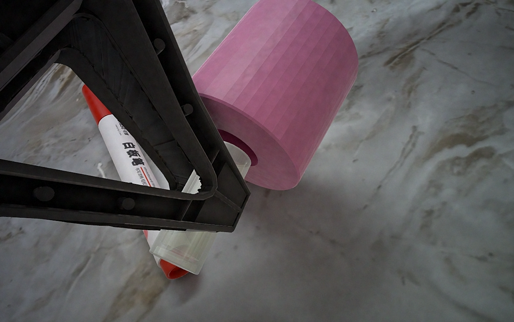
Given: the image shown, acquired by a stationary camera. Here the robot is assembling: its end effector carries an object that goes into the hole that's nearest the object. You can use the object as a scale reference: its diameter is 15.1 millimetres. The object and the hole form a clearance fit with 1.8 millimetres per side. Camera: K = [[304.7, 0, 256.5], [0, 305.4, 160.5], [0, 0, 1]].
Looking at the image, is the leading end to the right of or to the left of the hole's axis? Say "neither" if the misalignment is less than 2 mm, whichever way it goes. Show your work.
Leading end at [229, 153], hole at [233, 148]
Gap along the axis ≈ 2.3 mm
Pushed straight in, it lands at [233, 148]
Its miss has a component of 0.5 px to the right
Scale that way ≈ 3.1 px/mm
Offset = 0.5 / 3.1 = 0.2 mm
Final answer: neither
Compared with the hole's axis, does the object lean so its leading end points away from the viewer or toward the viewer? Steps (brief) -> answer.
If it were straight, the object would be seen about 70° from end-on
It's seen about 67° from end-on
Its rear end leans 70 - 67 = 3° toward the viewer, so its leading end points away from the viewer
Final answer: away
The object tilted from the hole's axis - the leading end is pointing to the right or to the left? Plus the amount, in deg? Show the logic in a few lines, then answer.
Leading end at [229, 153]
30 mm back along its center line: [184, 241]
If it were straight, that would be at [173, 235]
The difference has a component of 12.0 px to the right
At about 3.56 px/mm, that's 12.0 / 3.56 = 3.4 mm
Its rear end leans asin(3.4 / 30) = 7° that way, so its leading end points to the left
Final answer: 7° left
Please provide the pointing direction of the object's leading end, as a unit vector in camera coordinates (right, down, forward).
[0.39, -0.82, 0.41]
